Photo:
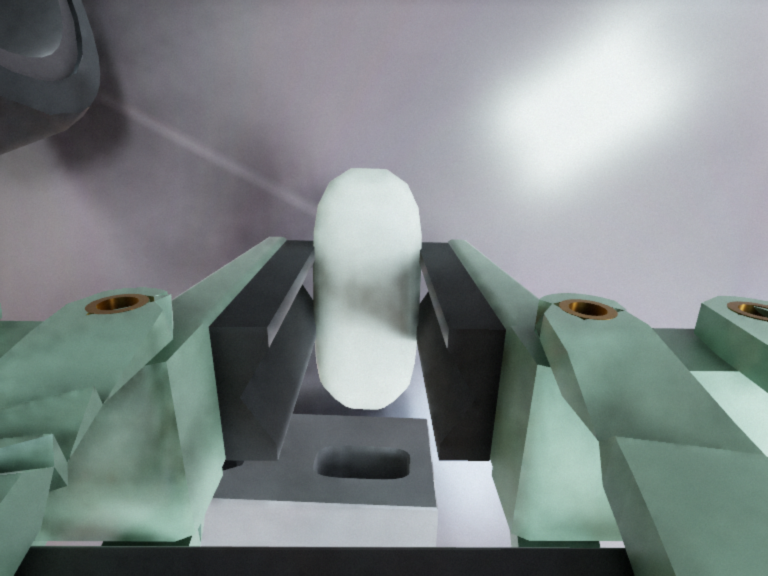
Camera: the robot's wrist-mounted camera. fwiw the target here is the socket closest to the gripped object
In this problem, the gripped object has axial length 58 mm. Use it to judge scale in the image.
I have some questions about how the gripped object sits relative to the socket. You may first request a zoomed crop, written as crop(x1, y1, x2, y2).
crop(160, 110, 610, 560)
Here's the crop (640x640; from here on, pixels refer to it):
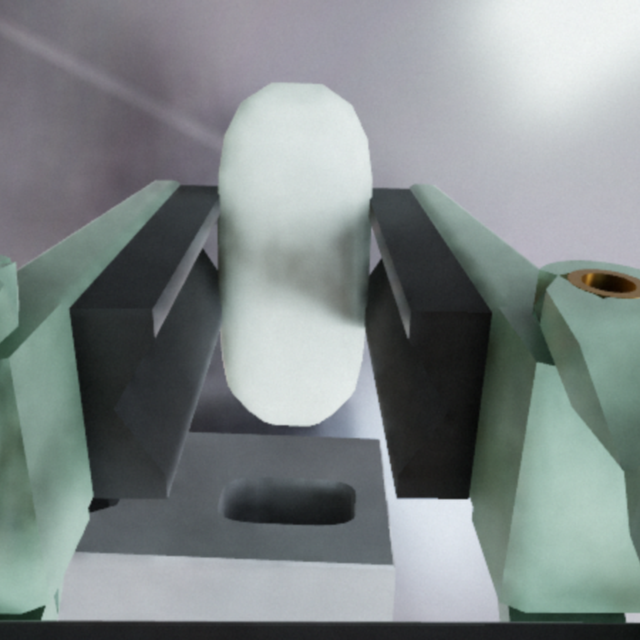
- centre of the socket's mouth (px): (288, 499)
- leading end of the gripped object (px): (291, 420)
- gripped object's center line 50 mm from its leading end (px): (296, 136)
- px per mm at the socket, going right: 5.3
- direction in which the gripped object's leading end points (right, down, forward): [-0.03, 0.97, 0.23]
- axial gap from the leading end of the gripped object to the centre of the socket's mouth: 17.8 mm
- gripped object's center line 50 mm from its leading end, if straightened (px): (293, 136)
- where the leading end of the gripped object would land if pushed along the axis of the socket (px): (290, 506)
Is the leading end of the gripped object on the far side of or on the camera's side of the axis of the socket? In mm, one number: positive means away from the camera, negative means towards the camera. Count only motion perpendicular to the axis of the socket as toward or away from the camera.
-1.8
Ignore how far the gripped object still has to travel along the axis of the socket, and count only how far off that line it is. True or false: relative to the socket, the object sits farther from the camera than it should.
False
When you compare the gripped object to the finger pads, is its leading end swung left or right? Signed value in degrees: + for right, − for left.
0
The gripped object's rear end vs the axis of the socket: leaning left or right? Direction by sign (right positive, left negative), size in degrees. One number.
0
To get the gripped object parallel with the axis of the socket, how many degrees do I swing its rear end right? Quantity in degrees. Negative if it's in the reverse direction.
0
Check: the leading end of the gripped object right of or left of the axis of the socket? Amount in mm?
right, 0.5 mm
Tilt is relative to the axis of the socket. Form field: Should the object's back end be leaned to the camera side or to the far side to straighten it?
The back end should be leaned 2° to the camera side.
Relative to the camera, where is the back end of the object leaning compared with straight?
Away from the camera
